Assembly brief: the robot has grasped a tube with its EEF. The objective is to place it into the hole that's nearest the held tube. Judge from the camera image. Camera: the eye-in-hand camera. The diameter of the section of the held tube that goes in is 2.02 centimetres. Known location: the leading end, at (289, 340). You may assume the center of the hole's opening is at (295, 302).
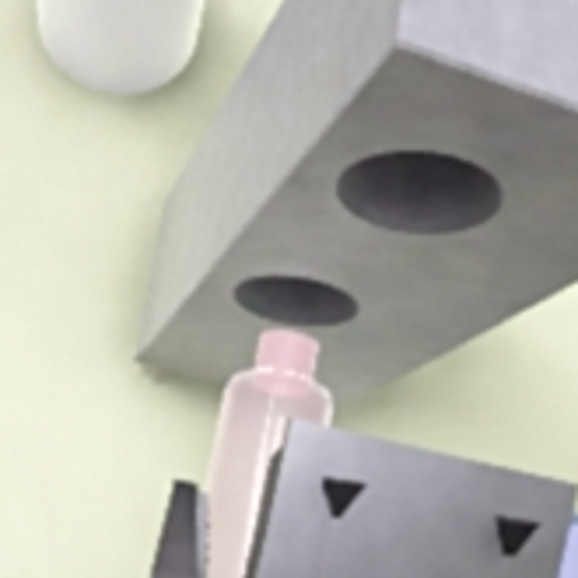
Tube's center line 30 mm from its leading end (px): (260, 495)
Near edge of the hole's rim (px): (299, 276)
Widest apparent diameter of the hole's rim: 127 px
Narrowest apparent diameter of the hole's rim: 49 px
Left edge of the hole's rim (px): (232, 293)
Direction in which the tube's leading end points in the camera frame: [0.19, -0.96, 0.21]
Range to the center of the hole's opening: 19.0 cm
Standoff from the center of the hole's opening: 6.5 mm
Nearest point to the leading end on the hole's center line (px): (290, 335)
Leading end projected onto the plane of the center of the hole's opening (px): (294, 308)
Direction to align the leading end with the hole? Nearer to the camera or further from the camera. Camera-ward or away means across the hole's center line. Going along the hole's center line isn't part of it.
Nearer
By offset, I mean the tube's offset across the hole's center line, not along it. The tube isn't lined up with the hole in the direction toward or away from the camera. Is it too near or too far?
Too far
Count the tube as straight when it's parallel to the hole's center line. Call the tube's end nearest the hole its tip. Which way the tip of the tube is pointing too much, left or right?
It points too much to the right.
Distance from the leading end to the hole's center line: 2.8 mm
